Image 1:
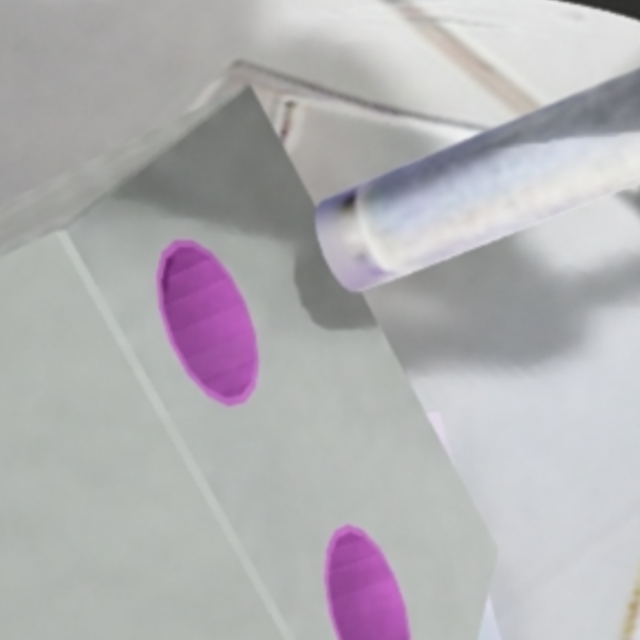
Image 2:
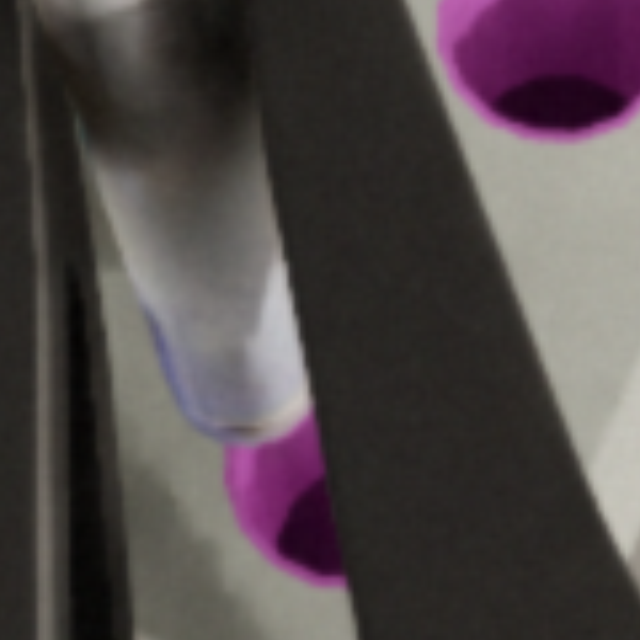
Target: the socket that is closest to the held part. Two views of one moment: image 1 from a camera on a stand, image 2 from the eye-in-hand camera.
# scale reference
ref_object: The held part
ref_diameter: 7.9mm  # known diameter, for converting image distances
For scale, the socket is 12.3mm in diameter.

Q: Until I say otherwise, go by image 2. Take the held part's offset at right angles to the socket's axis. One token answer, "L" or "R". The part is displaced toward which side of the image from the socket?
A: L
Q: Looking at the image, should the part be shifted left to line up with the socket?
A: No
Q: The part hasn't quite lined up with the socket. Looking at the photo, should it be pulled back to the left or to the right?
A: It should be pulled back to the right.
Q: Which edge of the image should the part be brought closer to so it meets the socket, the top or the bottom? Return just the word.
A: bottom
